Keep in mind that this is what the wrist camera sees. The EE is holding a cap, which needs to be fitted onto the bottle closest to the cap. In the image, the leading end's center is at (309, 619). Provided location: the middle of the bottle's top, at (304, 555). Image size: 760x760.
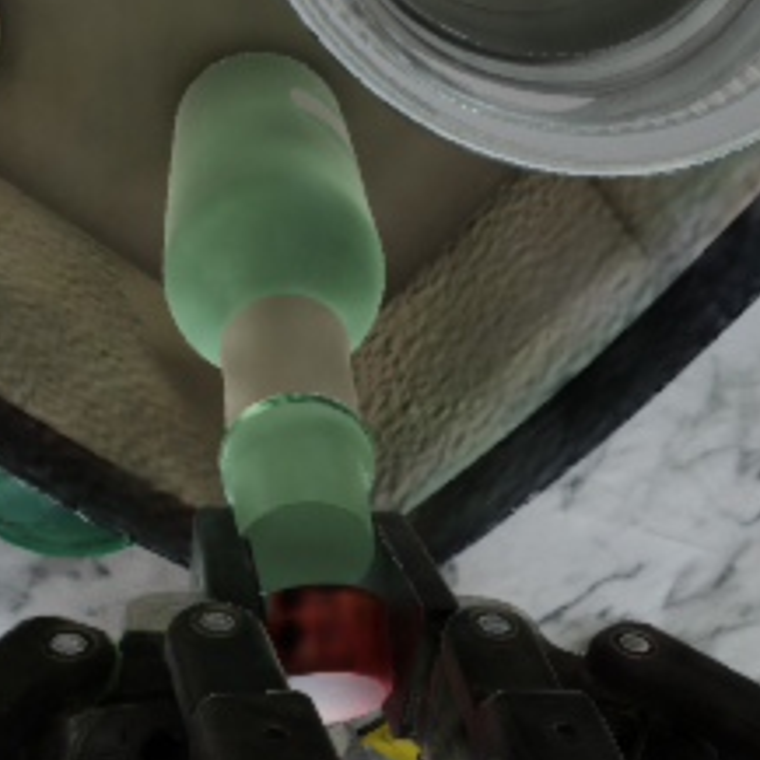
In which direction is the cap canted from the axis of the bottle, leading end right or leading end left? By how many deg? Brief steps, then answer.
Leading end at (309, 619)
10 mm back along its center line: (314, 679)
If it were straight, that would be at (312, 670)
The difference has a component of 1.8 px right
At about 6.81 px/mm, that's 1.8 / 6.81 = 0.3 mm
Its tail end leans asin(0.3 / 10) = 2° that way, so its leading end points left
Answer: Left, 2°
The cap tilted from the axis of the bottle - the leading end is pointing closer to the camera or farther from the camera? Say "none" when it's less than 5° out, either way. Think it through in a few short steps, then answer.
If it were straight, the cap would be seen about 48° from end-on
It's seen about 64° from end-on
Its tail end leans 64 - 48 = 16° farther from the camera, so its leading end points closer to the camera
Answer: Closer
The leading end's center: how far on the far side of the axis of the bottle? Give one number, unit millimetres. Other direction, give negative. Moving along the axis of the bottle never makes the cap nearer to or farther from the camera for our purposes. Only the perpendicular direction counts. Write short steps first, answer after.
Leading end at (309, 619), bottle at (304, 555)
Gap along the axis ≈ 7.4 mm
Pushed straight on, it lands at (306, 584)
Its miss has a component of 29.1 px farther from the camera
Scale that way ≈ 4.55 px/mm
Offset = 29.1 / 4.55 = 6.4 mm
Answer: 6.4
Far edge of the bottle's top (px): (308, 603)
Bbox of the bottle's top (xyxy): [234, 502, 374, 603]
